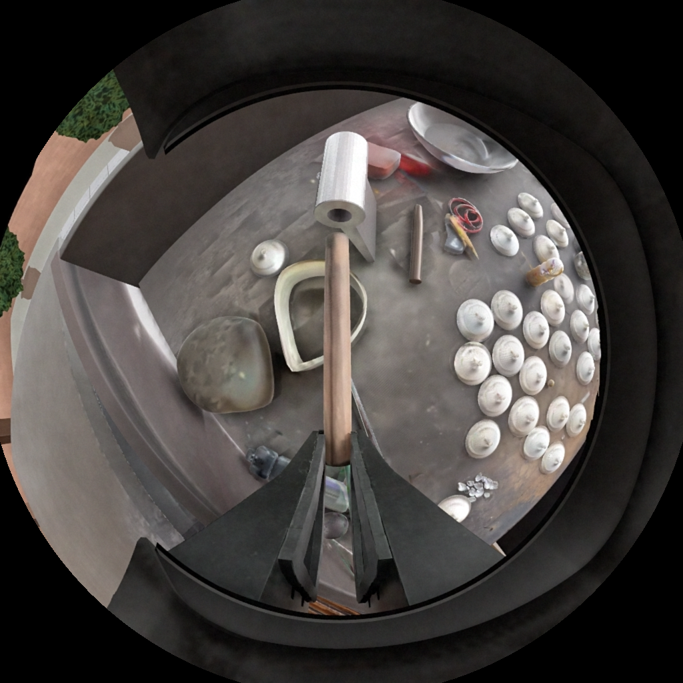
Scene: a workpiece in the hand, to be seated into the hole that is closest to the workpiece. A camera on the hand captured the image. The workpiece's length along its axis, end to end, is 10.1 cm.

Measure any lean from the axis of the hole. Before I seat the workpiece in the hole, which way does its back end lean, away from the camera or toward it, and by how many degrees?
Toward the camera, by 8 degrees.
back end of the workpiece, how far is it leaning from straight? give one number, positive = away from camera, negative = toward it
-8°
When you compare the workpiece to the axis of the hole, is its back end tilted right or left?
Right
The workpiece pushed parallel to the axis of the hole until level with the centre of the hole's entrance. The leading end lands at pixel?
[338, 221]
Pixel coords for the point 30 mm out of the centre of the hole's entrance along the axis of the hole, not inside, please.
[334, 272]
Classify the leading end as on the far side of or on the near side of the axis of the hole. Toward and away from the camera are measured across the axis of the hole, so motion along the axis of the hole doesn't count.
Far side
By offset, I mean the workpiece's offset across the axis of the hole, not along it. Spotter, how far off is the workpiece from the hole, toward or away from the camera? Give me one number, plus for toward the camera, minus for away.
-6 mm
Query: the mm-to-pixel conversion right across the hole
2.1
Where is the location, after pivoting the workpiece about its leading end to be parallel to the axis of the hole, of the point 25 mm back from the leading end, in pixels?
[332, 287]
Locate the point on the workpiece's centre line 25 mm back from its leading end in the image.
[337, 284]
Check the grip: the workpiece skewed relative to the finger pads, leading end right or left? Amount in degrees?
Left, 1°
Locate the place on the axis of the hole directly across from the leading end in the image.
[337, 233]
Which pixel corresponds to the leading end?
[337, 238]
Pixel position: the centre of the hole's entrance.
[339, 215]
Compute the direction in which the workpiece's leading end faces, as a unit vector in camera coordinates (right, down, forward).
[-0.01, -0.98, 0.21]
